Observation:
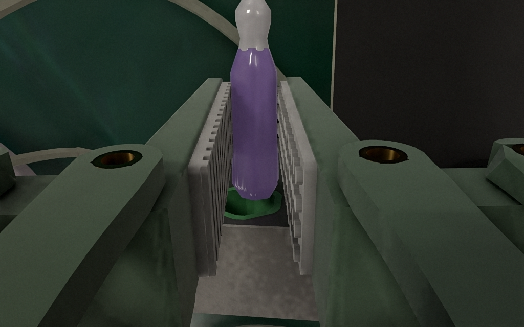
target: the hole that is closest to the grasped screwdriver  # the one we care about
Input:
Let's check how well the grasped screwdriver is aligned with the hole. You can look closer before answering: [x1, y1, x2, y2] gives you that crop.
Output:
[100, 10, 370, 280]
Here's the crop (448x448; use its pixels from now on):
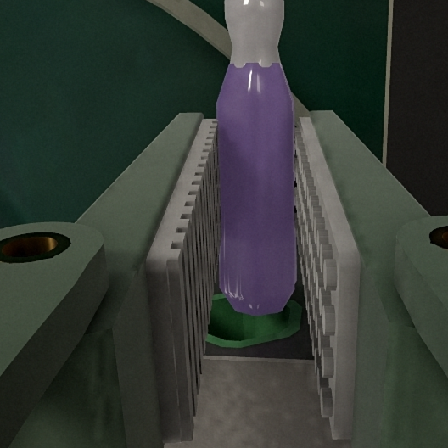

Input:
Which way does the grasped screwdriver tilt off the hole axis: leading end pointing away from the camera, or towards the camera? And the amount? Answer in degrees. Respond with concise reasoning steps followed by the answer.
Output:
If it were straight, the grasped screwdriver would be seen about 64° from end-on
It's seen about 71° from end-on
Its rear end leans 71 - 64 = 7° away from the camera, so its leading end points towards the camera
So: 7 deg towards

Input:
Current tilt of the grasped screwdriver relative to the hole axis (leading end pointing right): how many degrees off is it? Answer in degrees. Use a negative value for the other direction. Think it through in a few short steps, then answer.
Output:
Leading end at (259, 306)
50 mm back along its center line: (255, 52)
If it were straight, that would be at (253, 52)
The difference has a component of 2.5 px right
At about 5.51 px/mm, that's 2.5 / 5.51 = 0.5 mm
Its rear end leans asin(0.5 / 50) = 1° that way, so its leading end points left
So: -1

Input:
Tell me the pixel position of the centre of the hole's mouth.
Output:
(241, 315)

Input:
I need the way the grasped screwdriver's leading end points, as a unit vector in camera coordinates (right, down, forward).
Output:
[0.01, 0.97, 0.25]

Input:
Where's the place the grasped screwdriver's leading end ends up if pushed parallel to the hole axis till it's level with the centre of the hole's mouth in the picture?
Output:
(259, 317)

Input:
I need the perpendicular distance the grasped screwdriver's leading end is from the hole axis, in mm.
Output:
3.8
